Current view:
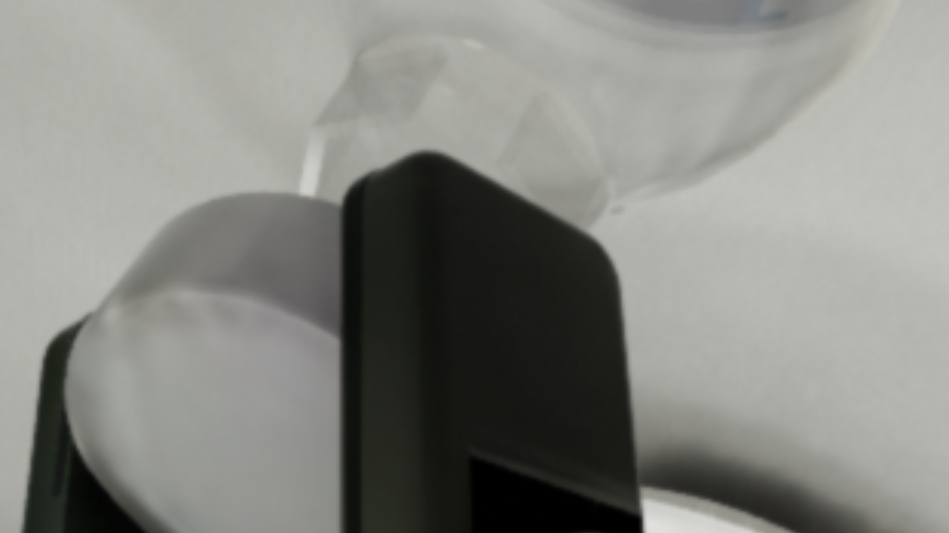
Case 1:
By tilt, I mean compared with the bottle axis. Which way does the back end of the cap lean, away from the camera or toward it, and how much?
Toward the camera, 13 degrees.

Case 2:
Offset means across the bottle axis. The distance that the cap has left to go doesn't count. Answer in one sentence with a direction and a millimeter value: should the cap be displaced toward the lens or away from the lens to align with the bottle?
It should be displaced 1.1 mm away from the lens.

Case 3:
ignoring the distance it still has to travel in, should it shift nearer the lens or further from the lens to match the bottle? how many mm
further from the lens, 1.1 mm

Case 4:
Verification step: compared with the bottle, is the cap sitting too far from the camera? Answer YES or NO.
NO

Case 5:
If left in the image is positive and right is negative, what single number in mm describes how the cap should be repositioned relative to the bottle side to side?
-2.3 mm

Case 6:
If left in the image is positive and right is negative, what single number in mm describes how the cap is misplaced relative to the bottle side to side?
+2.3 mm

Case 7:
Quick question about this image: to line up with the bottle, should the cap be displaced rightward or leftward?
It should be displaced rightward.
